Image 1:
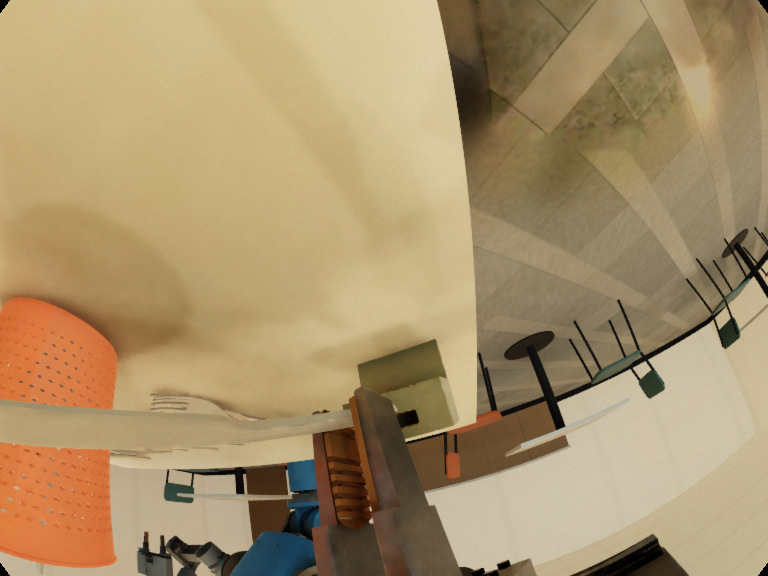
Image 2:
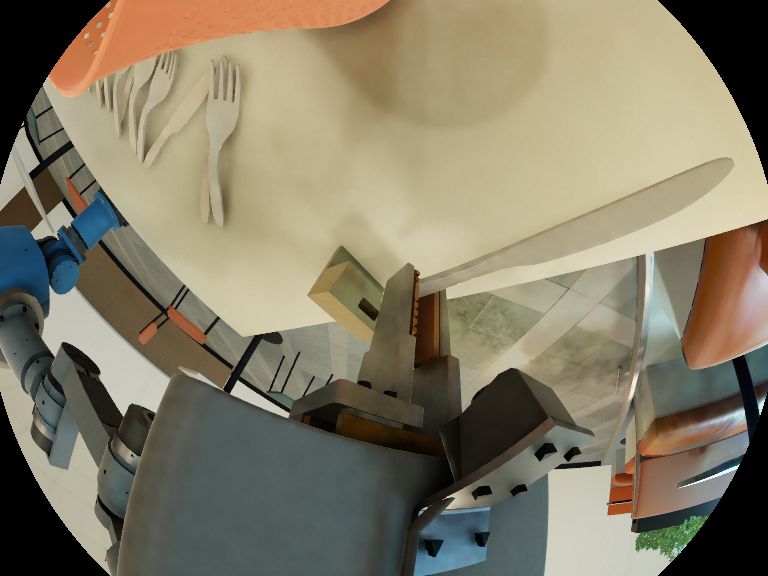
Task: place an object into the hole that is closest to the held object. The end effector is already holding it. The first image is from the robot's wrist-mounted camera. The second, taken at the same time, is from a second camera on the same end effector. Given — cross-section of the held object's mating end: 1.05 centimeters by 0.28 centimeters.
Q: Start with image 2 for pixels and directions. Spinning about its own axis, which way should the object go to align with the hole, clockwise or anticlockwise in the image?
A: It should go clockwise.

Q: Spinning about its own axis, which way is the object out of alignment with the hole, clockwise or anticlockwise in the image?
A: It's out anticlockwise.

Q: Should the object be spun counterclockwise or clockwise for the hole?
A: Clockwise

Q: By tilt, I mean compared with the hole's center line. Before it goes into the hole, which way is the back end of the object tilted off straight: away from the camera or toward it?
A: The back end is tilted 9° toward the camera.

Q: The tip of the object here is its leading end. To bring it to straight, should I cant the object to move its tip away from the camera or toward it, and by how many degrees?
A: Tip toward the camera, 9°

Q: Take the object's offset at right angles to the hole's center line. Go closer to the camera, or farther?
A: Closer.

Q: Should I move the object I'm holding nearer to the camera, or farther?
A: I should move it nearer.

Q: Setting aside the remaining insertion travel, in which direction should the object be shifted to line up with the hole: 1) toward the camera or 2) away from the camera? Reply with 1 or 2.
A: 1

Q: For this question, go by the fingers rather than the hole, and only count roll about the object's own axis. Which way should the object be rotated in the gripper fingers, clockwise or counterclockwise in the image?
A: Clockwise

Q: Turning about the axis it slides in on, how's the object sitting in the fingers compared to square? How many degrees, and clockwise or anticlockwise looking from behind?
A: 8 degrees anticlockwise

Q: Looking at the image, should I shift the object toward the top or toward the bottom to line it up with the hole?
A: Shift it toward the bottom of the image.

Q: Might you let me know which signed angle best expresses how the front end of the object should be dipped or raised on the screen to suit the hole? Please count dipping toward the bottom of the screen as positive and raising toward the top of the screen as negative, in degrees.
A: -7°

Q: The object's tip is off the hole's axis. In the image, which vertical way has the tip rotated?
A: Down

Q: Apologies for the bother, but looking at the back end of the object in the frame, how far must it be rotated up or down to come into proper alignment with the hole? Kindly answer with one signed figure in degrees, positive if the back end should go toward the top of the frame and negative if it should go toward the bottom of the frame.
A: -7°
